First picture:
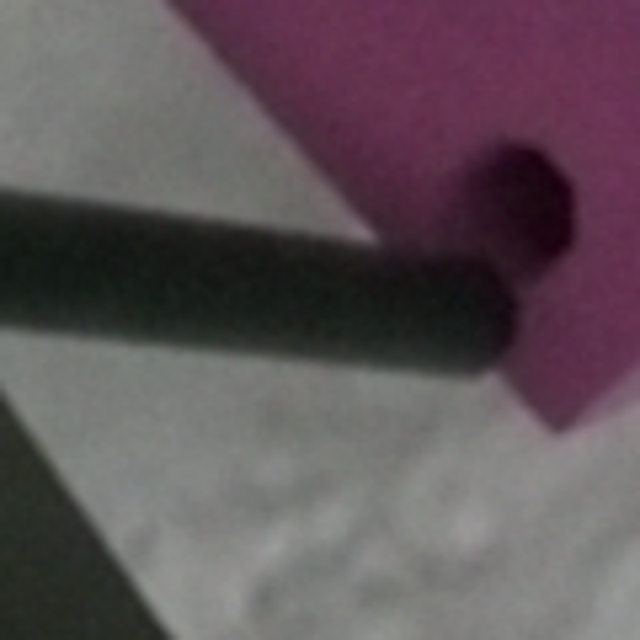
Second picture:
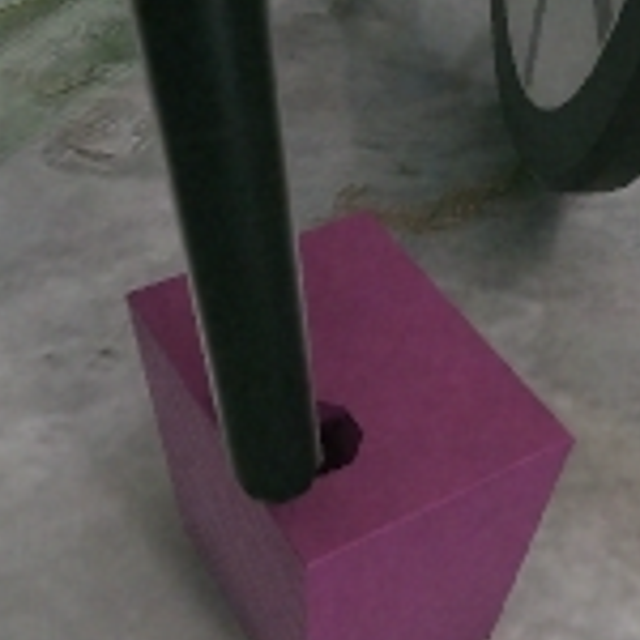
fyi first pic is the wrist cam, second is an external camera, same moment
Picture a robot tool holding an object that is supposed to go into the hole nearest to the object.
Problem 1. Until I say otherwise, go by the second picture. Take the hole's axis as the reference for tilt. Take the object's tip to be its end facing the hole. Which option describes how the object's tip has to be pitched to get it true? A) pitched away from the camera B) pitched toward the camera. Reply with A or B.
A
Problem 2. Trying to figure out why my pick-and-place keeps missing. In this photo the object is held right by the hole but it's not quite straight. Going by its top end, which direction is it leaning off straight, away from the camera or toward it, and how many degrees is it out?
Away from the camera, 13°
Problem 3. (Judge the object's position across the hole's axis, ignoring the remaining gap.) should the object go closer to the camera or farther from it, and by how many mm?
farther from the camera, 6 mm
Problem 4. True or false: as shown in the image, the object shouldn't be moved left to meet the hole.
True
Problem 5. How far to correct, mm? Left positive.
-4 mm
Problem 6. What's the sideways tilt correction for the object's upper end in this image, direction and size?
Right, 5°
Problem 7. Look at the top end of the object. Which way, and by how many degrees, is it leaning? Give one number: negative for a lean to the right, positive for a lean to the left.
+5°
